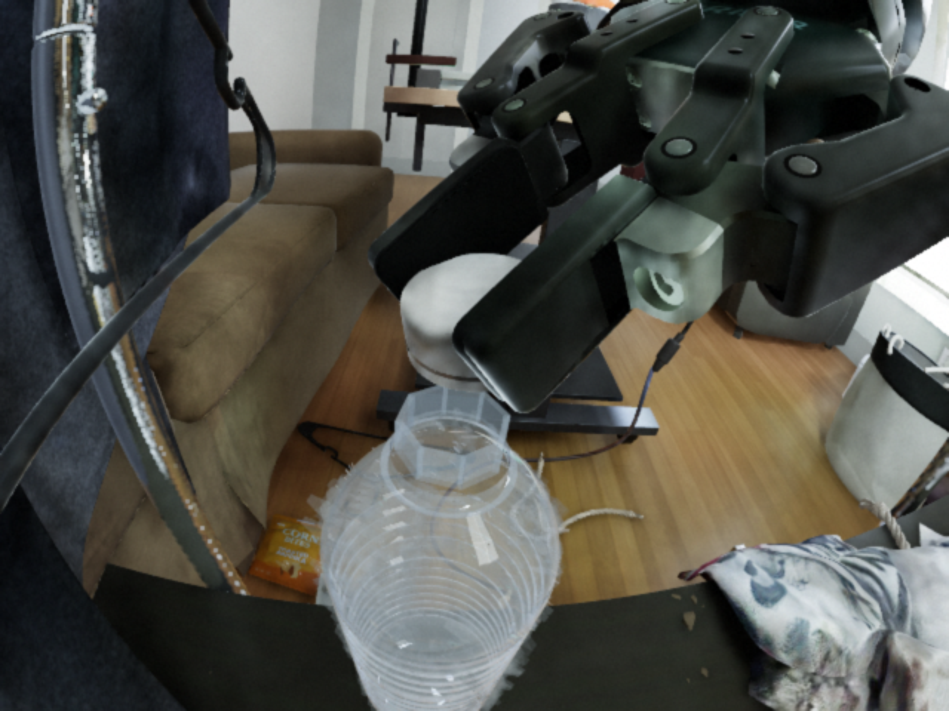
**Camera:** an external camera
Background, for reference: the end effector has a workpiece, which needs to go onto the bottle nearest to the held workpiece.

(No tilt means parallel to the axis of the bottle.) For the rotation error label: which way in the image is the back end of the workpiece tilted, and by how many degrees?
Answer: Left, 9°
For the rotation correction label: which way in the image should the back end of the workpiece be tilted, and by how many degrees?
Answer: Right, 9°
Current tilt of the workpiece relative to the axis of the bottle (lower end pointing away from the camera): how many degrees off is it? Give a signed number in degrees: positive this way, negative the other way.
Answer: 10
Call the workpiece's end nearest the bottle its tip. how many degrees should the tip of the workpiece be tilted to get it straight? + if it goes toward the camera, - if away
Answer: +10°
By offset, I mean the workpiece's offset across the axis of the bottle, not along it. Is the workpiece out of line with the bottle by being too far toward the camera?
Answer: No
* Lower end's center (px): (479, 339)
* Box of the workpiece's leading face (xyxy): [407, 297, 552, 393]
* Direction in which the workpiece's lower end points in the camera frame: [0.06, 0.74, 0.67]
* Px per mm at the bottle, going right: 5.1
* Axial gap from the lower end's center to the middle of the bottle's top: 13.7 mm
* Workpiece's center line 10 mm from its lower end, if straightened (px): (486, 292)
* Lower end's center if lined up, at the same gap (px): (460, 360)
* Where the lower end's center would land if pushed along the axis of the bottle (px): (472, 394)
